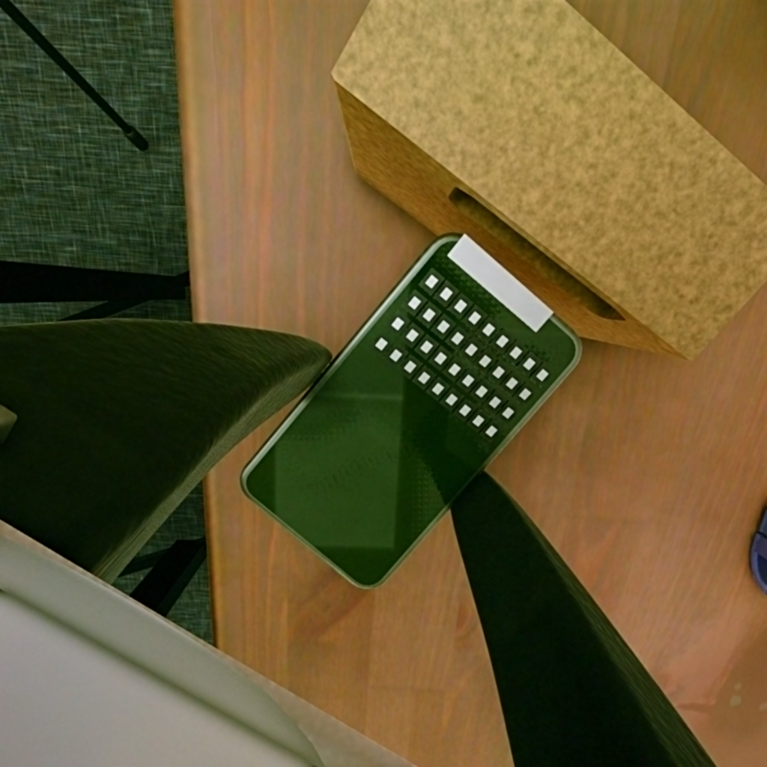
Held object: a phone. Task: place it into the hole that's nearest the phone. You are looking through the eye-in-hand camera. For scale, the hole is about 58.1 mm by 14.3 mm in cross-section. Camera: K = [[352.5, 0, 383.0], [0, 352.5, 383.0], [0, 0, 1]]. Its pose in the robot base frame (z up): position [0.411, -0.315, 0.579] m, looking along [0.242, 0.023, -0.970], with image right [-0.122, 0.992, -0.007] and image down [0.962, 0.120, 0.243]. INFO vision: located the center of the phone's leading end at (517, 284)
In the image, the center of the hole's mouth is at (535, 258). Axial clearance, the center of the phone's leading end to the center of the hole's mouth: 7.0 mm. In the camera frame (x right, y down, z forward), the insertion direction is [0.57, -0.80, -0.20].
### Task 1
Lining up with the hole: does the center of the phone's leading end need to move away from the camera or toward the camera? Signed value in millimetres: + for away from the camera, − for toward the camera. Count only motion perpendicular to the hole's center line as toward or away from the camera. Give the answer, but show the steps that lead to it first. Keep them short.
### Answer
Leading end at (517, 284), hole at (535, 258)
Gap along the axis ≈ 7.0 mm
Pushed straight in, it lands at (533, 263)
Its miss has a component of 5.0 px away from the camera
Scale that way ≈ 1.12 px/mm
Offset = 5.0 / 1.12 = 4.5 mm
Answer: -4.5
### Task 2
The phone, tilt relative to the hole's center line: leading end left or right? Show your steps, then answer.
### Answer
Leading end at (517, 284)
50 mm back along its center line: (410, 415)
If it were straight, that would be at (416, 418)
The difference has a component of 6.7 px left
At about 3.2 px/mm, that's 6.7 / 3.2 = 2.1 mm
Its back end leans asin(2.1 / 50) = 2° that way, so its leading end points right
Answer: right
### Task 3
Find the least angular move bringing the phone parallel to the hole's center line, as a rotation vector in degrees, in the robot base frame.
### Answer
[1, 2, 3]
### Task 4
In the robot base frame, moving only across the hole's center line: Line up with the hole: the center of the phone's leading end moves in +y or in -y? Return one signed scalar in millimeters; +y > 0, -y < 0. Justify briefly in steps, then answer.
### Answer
Move right ≈ -0.3 mm, along [0.45, 0.85, 0.27]
Move away from the camera ≈ -4.4 mm, along [0.12, 0.24, -0.96]
y: -0.3 × 0.85 + -4.4 × 0.24 = -1.3 mm
Answer: -1.3
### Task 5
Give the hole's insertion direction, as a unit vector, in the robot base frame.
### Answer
[-0.89, 0.46, 0.00]
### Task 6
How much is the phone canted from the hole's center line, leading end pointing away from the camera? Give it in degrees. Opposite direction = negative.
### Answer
3
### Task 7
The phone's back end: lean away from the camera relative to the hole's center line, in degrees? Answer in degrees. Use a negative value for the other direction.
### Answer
-3
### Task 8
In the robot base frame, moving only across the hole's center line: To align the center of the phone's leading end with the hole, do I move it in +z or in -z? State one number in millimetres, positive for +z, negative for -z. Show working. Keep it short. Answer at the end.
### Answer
Move right ≈ -0.3 mm, along [0.45, 0.85, 0.27]
Move away from the camera ≈ -4.4 mm, along [0.12, 0.24, -0.96]
z: -0.3 × 0.27 + -4.4 × -0.96 = 4.1 mm
Answer: 4.1
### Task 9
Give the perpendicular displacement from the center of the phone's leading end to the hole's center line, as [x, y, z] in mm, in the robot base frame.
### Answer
[-0.7, -1.3, 4.2]
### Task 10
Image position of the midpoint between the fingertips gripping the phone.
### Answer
(398, 420)
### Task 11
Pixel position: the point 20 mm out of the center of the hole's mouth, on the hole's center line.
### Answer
(489, 319)
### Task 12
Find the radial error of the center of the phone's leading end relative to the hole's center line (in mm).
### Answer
4.5 mm
